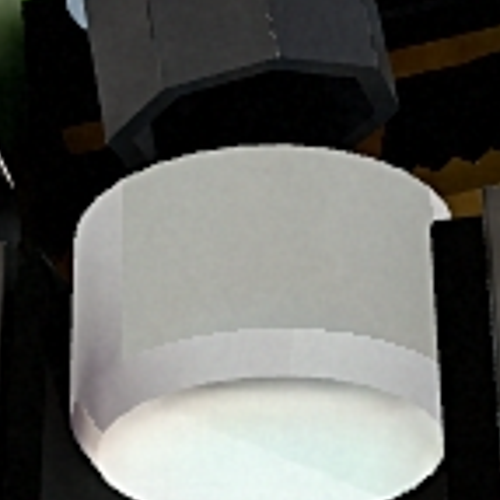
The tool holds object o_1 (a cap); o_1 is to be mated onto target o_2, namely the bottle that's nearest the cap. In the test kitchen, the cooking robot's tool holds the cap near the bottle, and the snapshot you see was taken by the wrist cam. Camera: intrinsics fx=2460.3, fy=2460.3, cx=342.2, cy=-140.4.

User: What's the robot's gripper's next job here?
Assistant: Tilt the cap's back end 8° to the right and 8° away from the viewer, pivoting on its leading end. Move the cap 4.8 mm toward the viewer. Then slide it straight on.
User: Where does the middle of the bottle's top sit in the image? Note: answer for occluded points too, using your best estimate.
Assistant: [255, 126]
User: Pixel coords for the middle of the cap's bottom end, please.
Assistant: [265, 243]
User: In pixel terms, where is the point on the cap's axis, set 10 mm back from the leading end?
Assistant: [269, 403]
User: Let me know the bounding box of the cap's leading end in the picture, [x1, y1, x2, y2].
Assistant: [76, 145, 453, 329]
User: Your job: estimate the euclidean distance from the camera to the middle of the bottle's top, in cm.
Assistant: 14.2 cm
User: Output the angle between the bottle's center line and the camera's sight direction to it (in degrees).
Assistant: 66
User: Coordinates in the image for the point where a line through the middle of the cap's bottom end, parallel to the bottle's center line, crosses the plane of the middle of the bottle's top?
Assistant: [249, 161]
